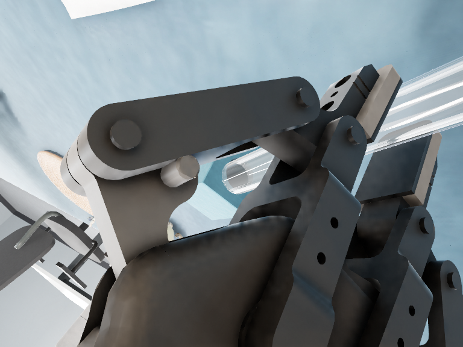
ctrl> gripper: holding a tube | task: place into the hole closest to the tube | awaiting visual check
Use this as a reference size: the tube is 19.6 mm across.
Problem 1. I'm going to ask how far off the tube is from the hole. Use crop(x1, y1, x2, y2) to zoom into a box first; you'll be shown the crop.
crop(190, 140, 290, 240)
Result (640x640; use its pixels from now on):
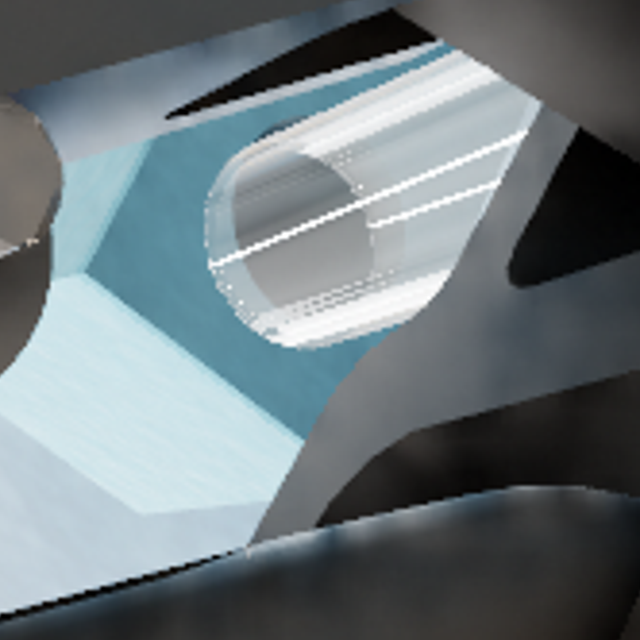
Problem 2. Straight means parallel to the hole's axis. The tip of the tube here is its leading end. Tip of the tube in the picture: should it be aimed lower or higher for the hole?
higher
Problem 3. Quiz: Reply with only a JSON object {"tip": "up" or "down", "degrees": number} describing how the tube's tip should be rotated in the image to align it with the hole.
{"tip": "up", "degrees": 4}
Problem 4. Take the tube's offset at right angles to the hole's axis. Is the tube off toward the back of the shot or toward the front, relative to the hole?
Toward the front
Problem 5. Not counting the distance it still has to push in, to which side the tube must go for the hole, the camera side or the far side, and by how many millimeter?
To the far side, 5.4 mm.
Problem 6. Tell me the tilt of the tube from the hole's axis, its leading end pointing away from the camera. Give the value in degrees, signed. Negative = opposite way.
2
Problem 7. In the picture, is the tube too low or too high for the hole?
It's too low in the picture.
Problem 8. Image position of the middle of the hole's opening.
(321, 221)
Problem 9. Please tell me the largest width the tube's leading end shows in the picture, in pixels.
214
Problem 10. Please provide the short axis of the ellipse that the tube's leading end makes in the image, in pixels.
171
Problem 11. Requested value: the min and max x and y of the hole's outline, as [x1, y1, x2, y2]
[232, 115, 404, 328]
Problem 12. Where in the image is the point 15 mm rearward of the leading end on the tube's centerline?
(389, 206)
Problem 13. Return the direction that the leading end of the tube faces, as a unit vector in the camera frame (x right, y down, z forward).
[-0.55, 0.22, 0.81]
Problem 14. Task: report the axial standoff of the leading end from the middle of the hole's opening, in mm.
2.0
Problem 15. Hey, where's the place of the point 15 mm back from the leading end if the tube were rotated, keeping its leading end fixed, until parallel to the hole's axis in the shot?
(396, 217)
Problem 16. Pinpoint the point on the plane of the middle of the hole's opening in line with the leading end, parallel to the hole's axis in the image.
(280, 246)
